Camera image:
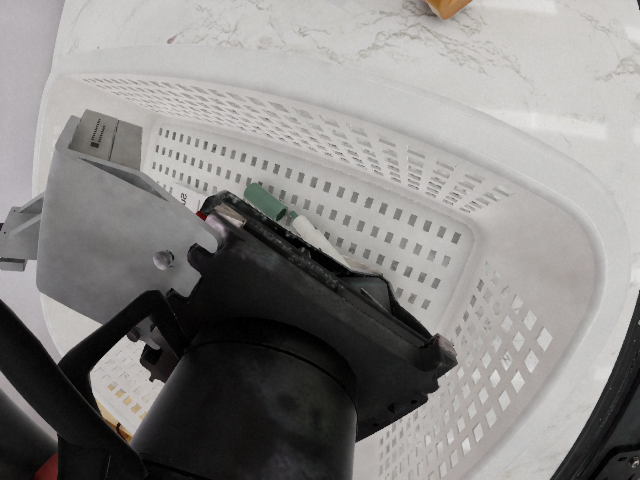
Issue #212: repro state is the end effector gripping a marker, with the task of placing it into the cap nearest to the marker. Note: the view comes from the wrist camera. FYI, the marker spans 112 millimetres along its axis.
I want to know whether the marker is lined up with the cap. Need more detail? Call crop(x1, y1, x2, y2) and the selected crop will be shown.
crop(250, 170, 350, 270)
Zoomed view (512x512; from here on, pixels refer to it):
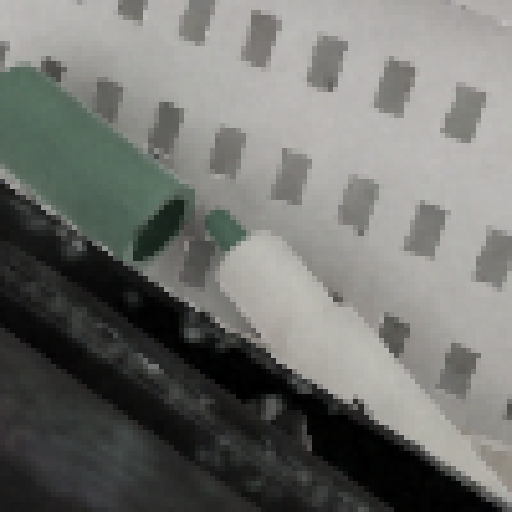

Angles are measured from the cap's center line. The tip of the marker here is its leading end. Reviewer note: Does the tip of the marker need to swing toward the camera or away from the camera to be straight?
The tip needs to swing 11° toward the camera.

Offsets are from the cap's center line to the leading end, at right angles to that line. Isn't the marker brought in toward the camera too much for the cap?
No

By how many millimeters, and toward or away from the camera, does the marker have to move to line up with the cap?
3 mm toward the camera.

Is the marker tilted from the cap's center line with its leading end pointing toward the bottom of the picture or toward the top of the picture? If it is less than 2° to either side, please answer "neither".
up

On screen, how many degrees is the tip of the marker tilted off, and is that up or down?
11°, up

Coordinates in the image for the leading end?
(212, 214)

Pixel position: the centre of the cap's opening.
(159, 229)

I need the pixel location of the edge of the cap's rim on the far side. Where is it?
(170, 237)

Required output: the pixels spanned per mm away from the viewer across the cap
2.7

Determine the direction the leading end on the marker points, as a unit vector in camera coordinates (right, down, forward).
[-0.59, -0.71, 0.39]

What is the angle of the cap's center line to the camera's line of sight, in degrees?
69

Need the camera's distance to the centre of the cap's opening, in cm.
20.8 cm

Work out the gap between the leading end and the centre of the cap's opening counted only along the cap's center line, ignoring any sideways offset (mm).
3

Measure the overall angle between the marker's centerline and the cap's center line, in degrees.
15
